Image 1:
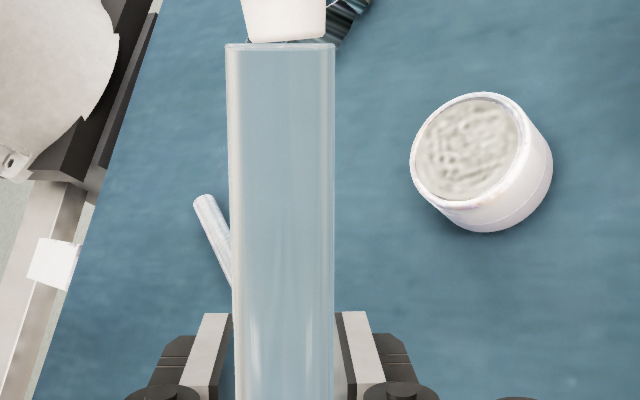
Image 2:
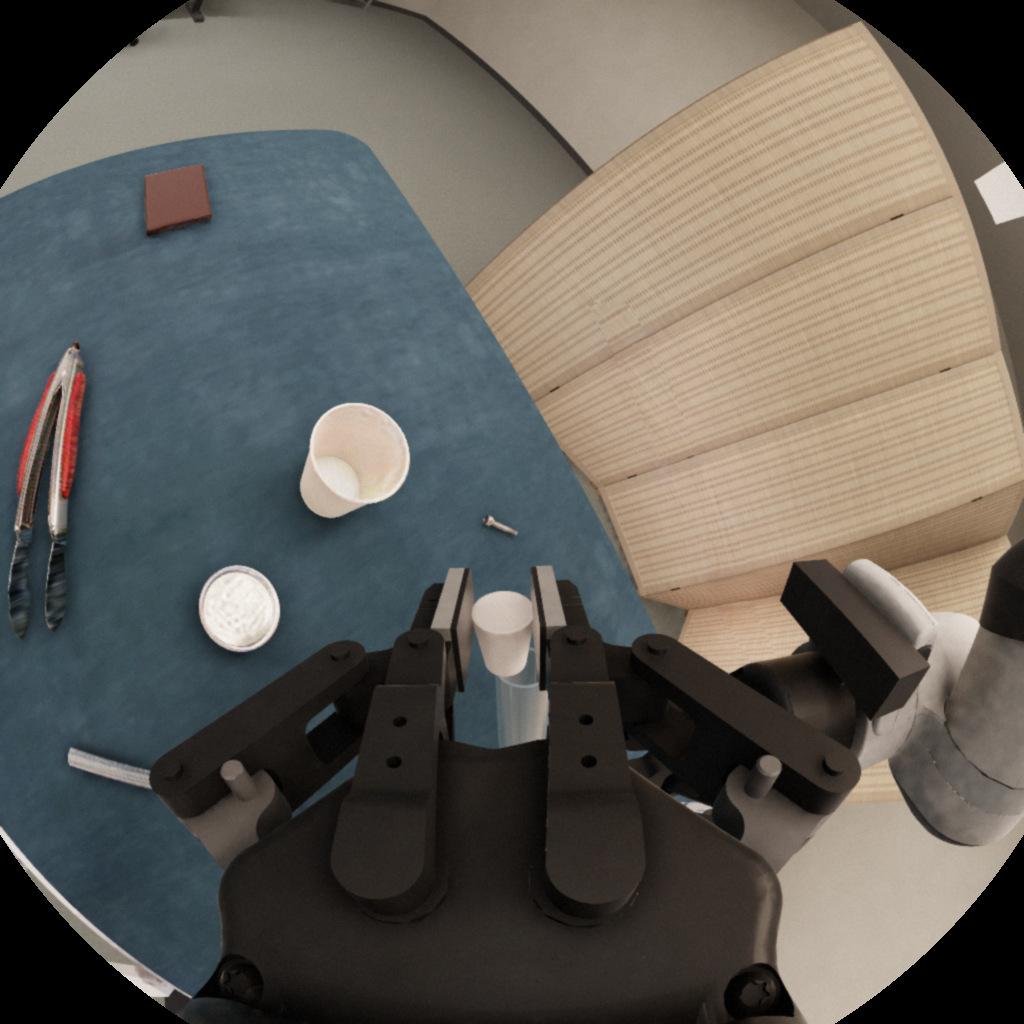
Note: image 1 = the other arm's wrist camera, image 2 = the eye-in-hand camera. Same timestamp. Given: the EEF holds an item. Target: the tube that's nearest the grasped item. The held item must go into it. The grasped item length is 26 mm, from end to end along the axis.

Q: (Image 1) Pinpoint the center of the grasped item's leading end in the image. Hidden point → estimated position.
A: (287, 39)
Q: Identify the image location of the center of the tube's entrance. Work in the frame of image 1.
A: (280, 43)
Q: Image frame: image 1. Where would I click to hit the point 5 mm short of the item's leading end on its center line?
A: (285, 14)
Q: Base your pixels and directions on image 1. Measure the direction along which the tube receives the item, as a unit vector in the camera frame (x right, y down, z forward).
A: [0.00, 0.98, 0.21]
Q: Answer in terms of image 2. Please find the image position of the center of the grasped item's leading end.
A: (505, 661)
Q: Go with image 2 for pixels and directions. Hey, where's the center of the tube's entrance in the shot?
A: (523, 665)
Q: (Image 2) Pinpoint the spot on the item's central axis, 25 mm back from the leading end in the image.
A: (503, 613)
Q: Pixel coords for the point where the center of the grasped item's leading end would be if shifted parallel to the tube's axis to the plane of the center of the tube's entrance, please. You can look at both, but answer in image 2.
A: (505, 663)
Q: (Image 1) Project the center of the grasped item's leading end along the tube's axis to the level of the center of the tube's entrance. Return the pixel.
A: (287, 43)
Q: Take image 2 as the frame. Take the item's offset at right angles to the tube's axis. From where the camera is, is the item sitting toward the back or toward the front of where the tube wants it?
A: back
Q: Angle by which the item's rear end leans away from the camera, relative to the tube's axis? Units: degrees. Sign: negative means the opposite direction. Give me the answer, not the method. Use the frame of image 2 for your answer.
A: -5
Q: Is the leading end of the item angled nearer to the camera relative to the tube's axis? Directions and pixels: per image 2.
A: no
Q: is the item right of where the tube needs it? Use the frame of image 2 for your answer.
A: no
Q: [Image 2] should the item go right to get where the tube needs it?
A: yes
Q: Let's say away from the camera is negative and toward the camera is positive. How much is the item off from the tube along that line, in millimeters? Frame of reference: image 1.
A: -7 mm
